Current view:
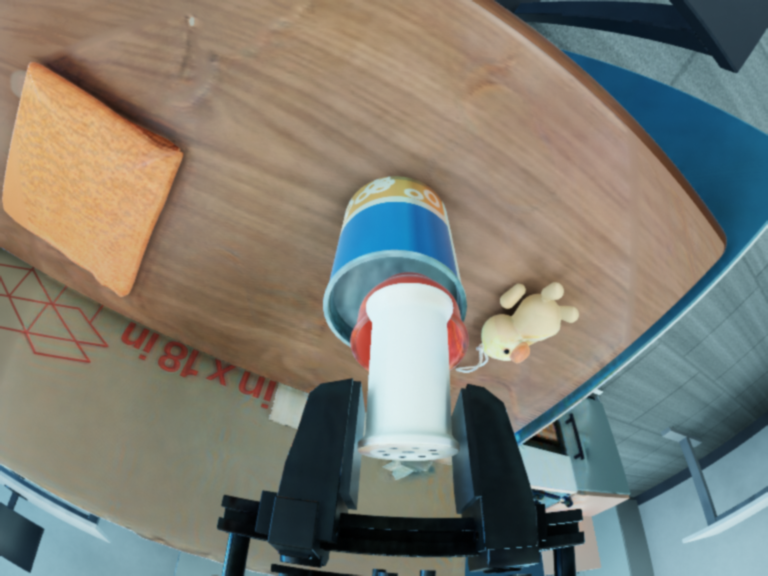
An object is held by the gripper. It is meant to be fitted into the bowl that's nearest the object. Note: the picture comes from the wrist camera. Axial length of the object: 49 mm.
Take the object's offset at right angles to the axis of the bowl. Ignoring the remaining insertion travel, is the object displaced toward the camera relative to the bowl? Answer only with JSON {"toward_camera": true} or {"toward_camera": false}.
{"toward_camera": true}

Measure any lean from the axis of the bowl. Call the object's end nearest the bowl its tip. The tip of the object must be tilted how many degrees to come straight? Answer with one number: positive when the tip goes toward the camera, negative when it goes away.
-15.9°

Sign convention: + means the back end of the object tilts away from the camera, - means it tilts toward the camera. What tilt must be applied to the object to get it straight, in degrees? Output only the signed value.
-15.9
